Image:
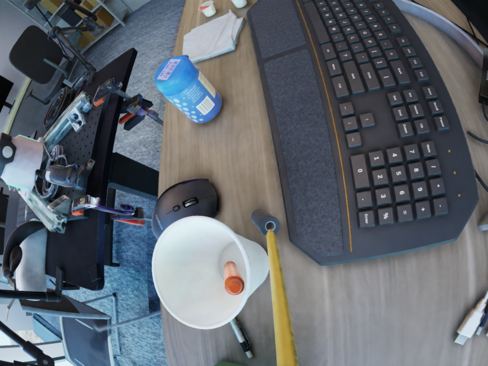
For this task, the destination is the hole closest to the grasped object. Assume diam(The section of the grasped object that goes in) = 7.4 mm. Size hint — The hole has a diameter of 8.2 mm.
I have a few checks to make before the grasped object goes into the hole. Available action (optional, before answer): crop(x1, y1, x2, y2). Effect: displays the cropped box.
crop(210, 180, 310, 280)
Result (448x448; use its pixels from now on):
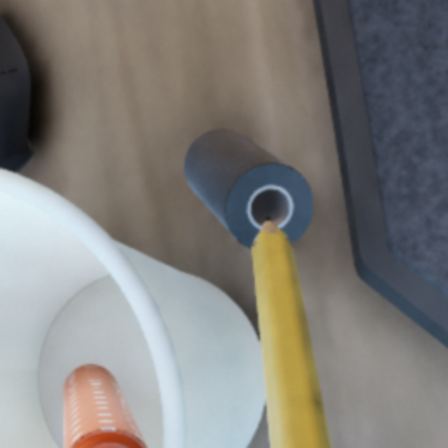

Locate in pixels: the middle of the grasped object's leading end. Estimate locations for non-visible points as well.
[267, 218]

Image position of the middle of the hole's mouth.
[270, 208]

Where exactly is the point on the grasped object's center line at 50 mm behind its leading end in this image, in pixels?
[284, 331]

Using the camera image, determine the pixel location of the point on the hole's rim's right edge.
[289, 207]

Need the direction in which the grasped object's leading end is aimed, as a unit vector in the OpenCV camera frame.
[0.05, -0.16, 0.99]

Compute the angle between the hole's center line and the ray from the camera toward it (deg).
18.9°

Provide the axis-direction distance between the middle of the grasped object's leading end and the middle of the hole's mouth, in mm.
8 mm

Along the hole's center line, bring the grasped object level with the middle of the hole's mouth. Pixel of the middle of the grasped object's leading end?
[258, 209]

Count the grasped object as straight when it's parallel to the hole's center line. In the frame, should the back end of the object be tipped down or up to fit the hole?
up

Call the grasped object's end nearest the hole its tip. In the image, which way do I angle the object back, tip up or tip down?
Tip down
